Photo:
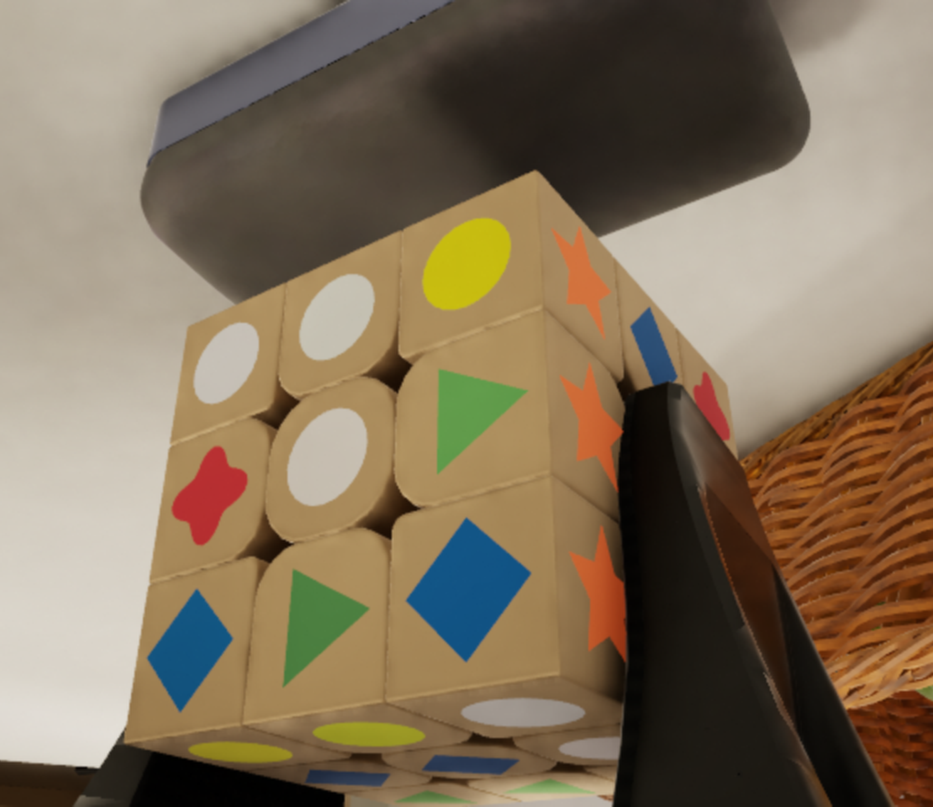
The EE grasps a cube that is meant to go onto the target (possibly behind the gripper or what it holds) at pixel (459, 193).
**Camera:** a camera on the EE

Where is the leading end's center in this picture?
x=466, y=355
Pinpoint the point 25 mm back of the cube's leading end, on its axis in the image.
x=466, y=517
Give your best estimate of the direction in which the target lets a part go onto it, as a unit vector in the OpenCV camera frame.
[-0.02, -0.85, 0.53]
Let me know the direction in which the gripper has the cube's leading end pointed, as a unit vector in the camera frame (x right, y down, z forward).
[0.02, -0.87, 0.49]
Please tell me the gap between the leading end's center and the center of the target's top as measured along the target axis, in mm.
43
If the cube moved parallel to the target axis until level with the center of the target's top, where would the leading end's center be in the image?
x=455, y=138
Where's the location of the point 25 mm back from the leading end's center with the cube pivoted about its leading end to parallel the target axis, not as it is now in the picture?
x=474, y=513
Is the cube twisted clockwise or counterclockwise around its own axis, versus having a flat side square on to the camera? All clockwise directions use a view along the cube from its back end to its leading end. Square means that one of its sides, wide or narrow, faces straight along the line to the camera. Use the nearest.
counterclockwise
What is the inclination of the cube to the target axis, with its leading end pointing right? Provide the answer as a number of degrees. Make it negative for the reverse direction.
3
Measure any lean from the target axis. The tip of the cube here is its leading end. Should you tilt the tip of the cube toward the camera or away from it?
away
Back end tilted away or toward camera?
away
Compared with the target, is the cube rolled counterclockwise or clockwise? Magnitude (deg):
5° counterclockwise
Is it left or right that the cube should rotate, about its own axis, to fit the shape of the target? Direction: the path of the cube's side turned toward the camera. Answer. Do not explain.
right
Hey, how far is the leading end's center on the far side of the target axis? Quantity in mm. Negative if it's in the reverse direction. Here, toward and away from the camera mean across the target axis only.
-13
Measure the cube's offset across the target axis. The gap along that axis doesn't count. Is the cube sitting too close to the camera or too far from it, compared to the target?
Too close
